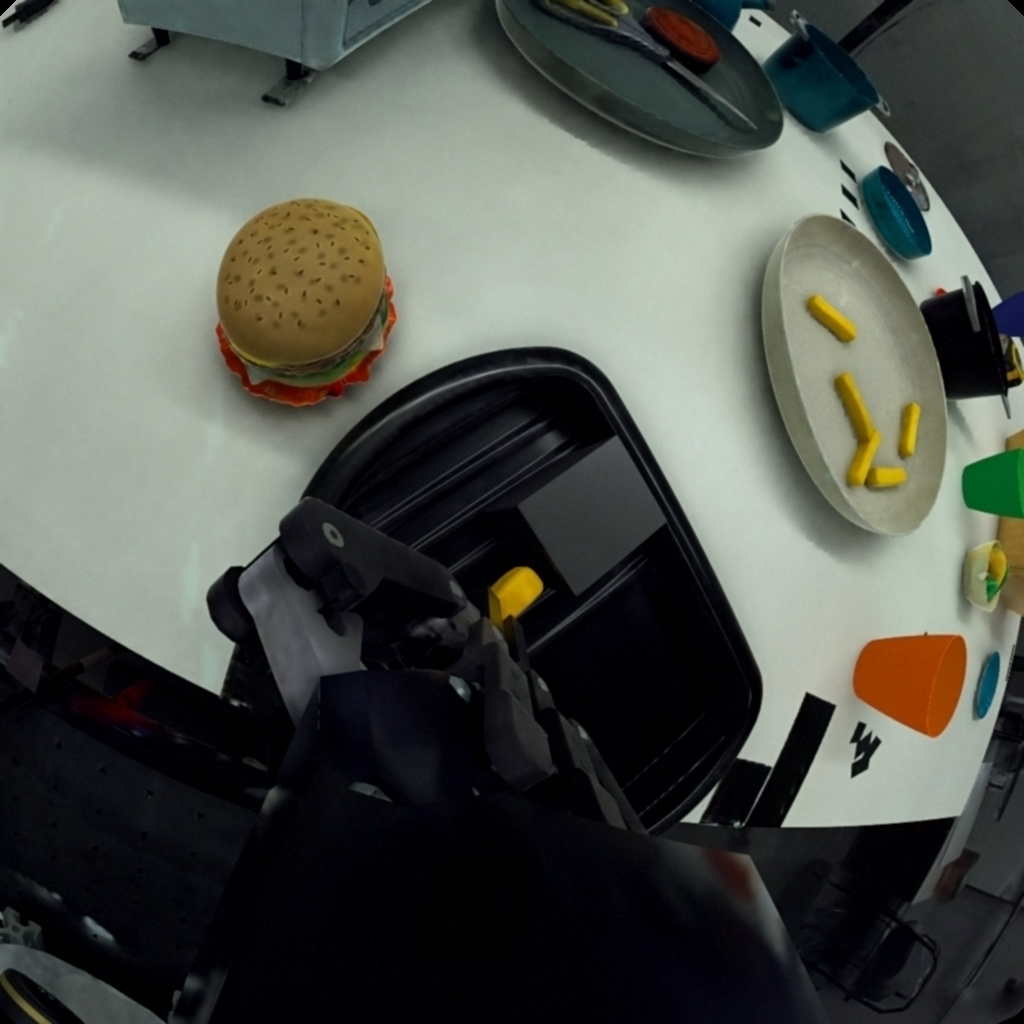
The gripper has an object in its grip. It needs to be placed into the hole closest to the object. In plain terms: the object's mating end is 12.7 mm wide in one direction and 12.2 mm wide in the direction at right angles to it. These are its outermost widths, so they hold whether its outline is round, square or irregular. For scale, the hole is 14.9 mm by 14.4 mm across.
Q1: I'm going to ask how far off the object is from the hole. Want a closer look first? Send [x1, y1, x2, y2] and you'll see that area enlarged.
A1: [470, 540, 570, 640]
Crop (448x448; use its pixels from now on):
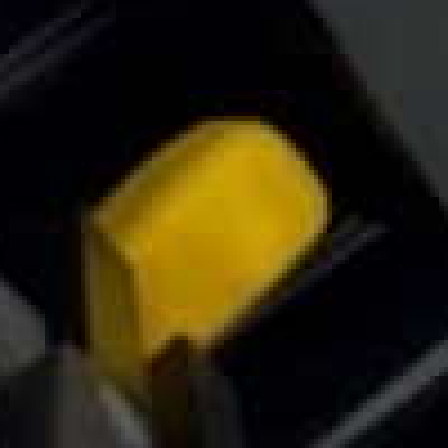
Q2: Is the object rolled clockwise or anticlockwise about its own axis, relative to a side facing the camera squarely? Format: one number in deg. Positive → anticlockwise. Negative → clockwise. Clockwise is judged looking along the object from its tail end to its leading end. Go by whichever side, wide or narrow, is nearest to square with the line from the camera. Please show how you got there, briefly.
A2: Across its leading end, its midline runs from x=249, y=109 to x=323, y=199
Square to the camera, that would run from x=244, y=110 to x=329, y=199
So it's rolled about 17° clockwise
=> -17
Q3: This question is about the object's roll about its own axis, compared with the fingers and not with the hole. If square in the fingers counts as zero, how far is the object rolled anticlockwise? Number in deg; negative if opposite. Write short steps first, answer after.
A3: Across its leading end, its midline runs from x=249, y=109 to x=323, y=199
Square in the fingers, that would run from x=250, y=109 to x=323, y=199
So it's rolled about 2° anticlockwise
=> 2
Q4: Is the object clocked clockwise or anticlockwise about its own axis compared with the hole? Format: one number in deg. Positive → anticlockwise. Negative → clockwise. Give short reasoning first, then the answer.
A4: Across its leading end, its midline runs from x=249, y=109 to x=323, y=199
Matched to the hole, that would run from x=249, y=109 to x=323, y=199
So it's rolled about 0°
=> 0
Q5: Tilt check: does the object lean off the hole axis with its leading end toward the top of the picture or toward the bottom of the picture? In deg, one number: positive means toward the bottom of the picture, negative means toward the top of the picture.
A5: -6
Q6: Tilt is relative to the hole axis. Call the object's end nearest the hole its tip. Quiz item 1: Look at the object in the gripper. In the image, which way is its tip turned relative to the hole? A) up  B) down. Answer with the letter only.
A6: A
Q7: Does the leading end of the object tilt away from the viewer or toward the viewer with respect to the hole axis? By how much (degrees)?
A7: away, 1°
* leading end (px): x=286, y=154
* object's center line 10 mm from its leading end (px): x=200, y=236
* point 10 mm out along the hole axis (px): x=245, y=189
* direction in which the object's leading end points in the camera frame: [0.72, -0.63, 0.30]
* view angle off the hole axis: 75°
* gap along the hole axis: 5.4 mm
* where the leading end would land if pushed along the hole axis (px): x=337, y=116
